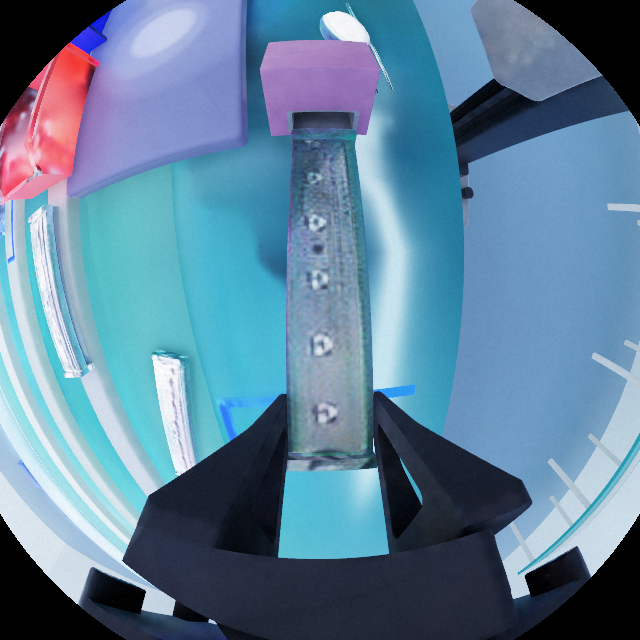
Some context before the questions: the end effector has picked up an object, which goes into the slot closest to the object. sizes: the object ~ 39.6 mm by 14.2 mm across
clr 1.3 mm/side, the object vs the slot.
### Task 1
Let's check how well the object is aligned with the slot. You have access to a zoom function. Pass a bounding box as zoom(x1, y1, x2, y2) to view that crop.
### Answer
zoom(230, 70, 520, 360)
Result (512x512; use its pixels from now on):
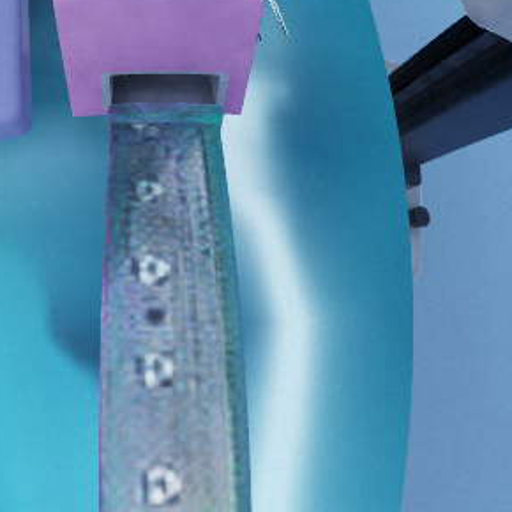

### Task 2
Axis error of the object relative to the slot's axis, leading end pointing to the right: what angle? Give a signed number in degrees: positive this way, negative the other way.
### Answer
1

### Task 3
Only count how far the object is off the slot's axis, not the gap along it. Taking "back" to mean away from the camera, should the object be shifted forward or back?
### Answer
back

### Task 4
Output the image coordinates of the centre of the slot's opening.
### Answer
(164, 89)

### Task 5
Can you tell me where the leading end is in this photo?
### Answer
(165, 116)

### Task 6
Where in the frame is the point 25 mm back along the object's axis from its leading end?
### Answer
(167, 161)

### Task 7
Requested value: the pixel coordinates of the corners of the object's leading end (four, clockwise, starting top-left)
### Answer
(109, 103), (222, 103), (218, 131), (111, 130)

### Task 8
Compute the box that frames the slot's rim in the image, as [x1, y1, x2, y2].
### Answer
[109, 75, 220, 106]

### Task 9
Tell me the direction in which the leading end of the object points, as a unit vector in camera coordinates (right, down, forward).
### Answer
[-0.01, -0.99, 0.16]

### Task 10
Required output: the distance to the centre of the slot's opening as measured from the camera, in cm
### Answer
19.6 cm

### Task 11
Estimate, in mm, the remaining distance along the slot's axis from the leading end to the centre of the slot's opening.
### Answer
21.1 mm

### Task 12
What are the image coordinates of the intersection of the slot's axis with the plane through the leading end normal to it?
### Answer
(167, 121)

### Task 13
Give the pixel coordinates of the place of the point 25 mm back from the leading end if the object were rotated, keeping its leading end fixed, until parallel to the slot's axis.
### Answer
(168, 162)

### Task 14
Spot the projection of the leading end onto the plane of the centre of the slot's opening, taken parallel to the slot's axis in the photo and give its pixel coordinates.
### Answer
(163, 84)

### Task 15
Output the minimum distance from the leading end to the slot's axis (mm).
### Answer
2.9

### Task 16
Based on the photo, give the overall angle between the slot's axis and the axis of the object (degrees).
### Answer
1
